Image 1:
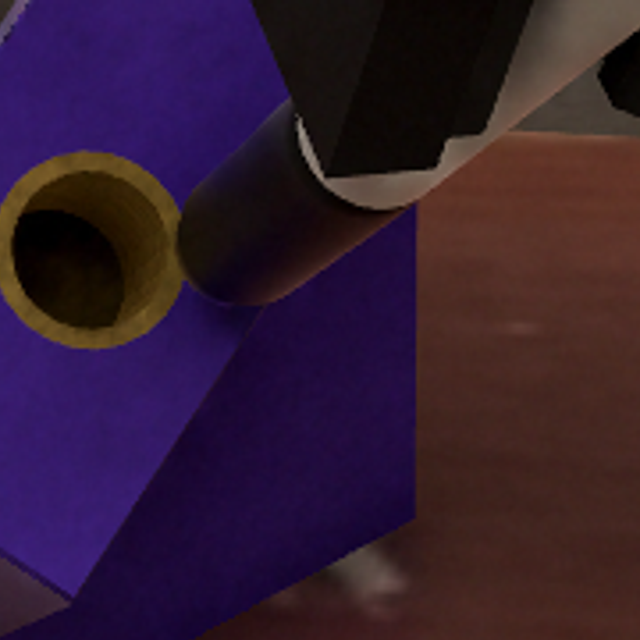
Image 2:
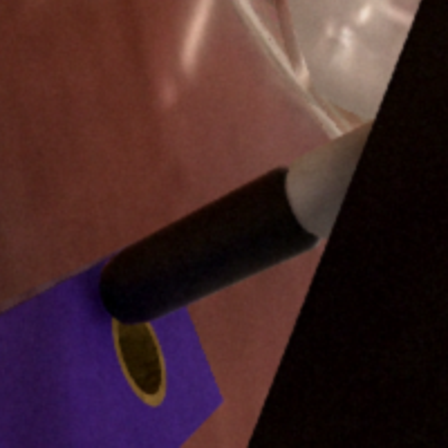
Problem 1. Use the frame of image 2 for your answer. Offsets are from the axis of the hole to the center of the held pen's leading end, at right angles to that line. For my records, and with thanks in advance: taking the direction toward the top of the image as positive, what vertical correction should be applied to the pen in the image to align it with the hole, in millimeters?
-7 mm

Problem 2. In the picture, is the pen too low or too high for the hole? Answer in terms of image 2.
It's too high in the picture.

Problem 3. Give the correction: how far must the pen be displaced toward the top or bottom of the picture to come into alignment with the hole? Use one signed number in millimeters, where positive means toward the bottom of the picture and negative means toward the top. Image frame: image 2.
+7 mm

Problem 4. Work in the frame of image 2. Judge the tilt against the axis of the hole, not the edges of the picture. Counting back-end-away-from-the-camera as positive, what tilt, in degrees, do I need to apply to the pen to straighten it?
9.9 degrees

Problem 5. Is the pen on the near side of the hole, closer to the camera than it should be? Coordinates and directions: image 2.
Yes
